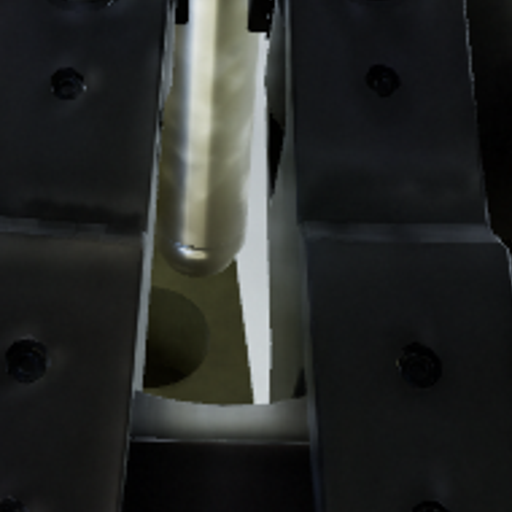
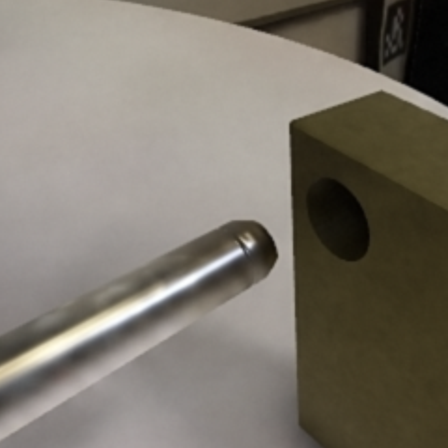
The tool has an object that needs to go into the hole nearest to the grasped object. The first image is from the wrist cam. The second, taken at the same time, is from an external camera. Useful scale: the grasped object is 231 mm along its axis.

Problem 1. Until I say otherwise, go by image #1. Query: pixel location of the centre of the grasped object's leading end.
(197, 257)

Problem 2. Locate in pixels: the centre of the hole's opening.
(144, 335)

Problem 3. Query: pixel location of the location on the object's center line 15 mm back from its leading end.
(203, 163)

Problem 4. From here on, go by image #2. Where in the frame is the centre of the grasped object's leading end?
(267, 240)

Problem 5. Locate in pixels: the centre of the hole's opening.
(336, 221)

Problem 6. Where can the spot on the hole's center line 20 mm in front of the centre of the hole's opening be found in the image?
(241, 273)

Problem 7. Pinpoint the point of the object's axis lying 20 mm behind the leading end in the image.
(154, 296)

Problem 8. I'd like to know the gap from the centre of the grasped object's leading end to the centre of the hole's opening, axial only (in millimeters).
10

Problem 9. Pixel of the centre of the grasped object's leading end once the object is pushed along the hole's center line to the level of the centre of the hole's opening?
(312, 216)

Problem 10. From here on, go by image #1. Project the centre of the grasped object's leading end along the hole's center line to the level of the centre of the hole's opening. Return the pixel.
(195, 317)

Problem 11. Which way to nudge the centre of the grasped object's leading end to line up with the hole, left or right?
left

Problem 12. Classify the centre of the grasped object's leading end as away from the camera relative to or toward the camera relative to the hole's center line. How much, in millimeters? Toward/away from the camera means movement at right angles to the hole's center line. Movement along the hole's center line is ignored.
3 mm away

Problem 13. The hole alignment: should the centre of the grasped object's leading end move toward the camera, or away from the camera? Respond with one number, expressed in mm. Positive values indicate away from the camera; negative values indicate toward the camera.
-3

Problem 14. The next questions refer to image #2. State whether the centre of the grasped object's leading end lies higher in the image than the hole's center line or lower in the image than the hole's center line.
higher
